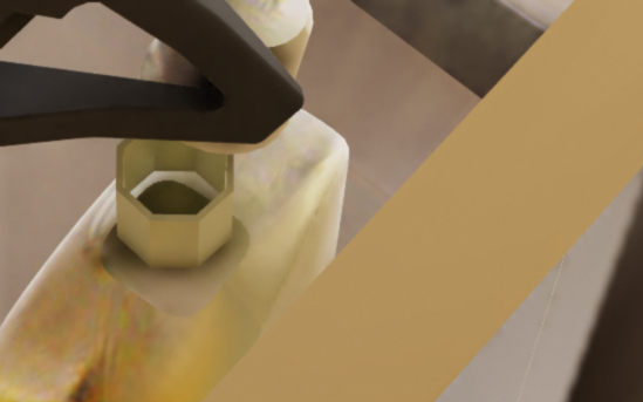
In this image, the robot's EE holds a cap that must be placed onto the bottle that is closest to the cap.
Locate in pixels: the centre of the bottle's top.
[175, 168]
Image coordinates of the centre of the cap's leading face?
[215, 93]
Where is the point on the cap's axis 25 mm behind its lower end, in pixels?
[245, 5]
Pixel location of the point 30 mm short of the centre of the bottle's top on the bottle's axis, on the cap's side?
[176, 95]
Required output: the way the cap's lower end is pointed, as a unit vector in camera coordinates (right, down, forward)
[-0.29, 0.59, 0.75]
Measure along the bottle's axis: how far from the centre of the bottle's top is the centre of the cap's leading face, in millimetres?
16.5 mm
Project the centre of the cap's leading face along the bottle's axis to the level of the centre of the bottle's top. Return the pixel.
[213, 133]
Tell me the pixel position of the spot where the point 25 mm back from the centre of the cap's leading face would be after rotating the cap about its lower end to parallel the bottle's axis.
[218, 27]
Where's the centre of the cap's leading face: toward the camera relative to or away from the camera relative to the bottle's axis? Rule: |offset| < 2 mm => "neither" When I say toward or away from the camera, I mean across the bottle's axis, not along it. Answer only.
away
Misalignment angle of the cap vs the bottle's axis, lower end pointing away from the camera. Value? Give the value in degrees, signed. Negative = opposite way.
-13
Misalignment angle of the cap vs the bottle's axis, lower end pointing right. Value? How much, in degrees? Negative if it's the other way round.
-11
